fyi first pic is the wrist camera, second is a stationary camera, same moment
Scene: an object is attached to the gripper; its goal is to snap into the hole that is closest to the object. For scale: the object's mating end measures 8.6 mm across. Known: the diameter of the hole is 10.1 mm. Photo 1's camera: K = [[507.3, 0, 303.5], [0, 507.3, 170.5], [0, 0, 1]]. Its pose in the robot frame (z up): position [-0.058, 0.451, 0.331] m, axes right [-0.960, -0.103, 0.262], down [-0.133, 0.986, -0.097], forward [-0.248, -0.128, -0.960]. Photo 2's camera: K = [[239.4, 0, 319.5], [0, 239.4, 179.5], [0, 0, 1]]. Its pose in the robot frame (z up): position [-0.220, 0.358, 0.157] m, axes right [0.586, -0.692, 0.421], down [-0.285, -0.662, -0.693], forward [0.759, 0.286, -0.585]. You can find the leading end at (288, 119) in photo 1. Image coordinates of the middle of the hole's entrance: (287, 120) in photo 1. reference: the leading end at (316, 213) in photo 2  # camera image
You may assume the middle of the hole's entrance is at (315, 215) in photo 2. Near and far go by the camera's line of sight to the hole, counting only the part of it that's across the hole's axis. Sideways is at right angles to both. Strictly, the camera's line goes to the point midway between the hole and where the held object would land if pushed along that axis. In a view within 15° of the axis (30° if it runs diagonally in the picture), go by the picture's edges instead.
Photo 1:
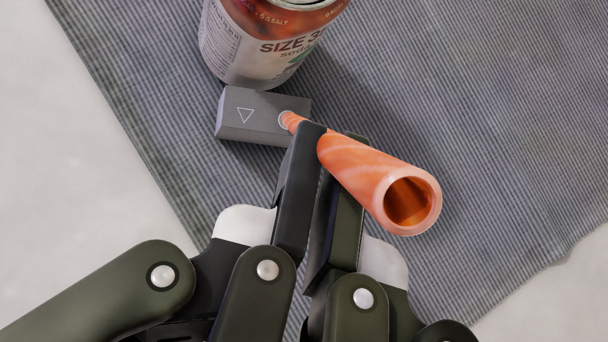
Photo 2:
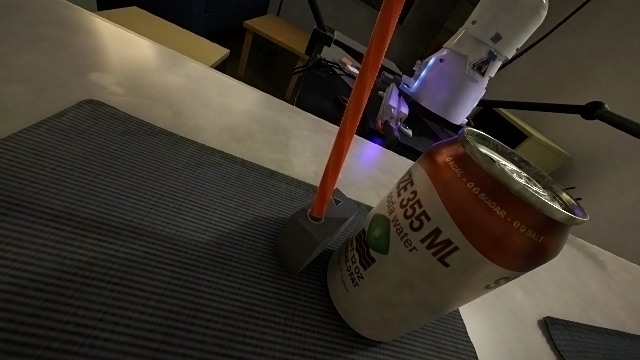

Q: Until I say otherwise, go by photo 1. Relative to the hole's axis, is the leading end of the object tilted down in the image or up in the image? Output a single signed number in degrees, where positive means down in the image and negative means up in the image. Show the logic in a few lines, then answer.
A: Leading end at (288, 119)
50 mm back along its center line: (295, 124)
If it were straight, that would be at (313, 98)
The difference has a component of 25.5 px down in the image
At about 2.11 px/mm, that's 25.5 / 2.11 = 12.1 mm
Its tail end leans asin(12.1 / 50) = 14° that way, so its leading end points up in the image
Answer: -14
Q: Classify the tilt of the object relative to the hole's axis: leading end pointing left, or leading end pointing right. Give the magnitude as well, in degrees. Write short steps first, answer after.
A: Leading end at (288, 119)
50 mm back along its center line: (295, 124)
If it were straight, that would be at (313, 98)
The difference has a component of 16.9 px left
At about 2.07 px/mm, that's 16.9 / 2.07 = 8.2 mm
Its tail end leans asin(8.2 / 50) = 9° that way, so its leading end points right
Answer: right, 9°
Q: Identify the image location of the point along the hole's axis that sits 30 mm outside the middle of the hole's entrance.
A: (301, 108)
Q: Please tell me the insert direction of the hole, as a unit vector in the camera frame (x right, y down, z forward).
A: [-0.26, 0.10, 0.96]
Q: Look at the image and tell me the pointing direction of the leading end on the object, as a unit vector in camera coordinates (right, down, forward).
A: [-0.09, -0.14, 0.99]
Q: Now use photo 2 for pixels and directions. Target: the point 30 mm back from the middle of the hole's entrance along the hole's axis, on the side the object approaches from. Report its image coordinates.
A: (338, 181)
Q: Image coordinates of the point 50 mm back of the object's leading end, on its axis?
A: (345, 135)
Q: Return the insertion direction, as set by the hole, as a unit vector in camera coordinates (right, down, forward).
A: [-0.42, 0.69, 0.59]
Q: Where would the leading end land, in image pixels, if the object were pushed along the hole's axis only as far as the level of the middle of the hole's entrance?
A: (315, 215)
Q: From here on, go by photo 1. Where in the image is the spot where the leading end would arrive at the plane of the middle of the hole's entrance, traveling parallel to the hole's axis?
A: (288, 120)
